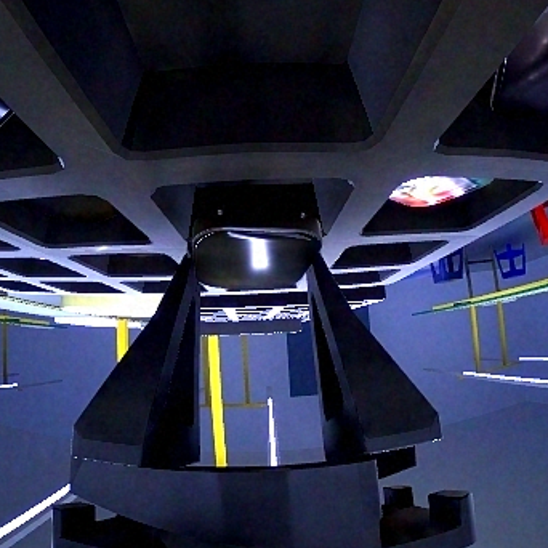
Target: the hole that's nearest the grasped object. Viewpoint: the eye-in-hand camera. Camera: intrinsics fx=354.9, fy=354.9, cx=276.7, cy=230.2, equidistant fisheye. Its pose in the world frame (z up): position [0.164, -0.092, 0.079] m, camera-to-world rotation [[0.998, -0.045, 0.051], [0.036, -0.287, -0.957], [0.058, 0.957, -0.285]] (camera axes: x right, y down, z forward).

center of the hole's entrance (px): (253, 218)
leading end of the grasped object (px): (252, 236)
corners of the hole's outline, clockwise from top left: (143, 186), (359, 177), (323, 238), (188, 244)
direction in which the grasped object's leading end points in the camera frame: [-0.06, -0.88, 0.47]
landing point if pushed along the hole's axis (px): (251, 218)
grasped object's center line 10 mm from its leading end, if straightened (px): (253, 263)
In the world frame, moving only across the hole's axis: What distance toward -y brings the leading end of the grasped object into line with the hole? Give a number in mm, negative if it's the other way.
0
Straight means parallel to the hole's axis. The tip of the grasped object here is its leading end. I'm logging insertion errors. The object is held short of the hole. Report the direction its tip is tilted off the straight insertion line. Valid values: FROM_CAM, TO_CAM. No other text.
FROM_CAM
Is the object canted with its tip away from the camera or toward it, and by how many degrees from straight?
Tip away from the camera, 11°
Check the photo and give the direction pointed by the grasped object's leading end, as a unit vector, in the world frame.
[0.00, -0.20, -0.98]
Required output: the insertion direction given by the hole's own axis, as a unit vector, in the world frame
[0.00, 0.00, -1.00]
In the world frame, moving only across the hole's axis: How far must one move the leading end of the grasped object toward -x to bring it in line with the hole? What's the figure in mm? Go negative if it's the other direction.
-1
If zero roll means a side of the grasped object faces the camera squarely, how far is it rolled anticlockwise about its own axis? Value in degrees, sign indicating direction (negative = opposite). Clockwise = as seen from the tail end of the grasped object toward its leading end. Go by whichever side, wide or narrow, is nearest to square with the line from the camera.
-8
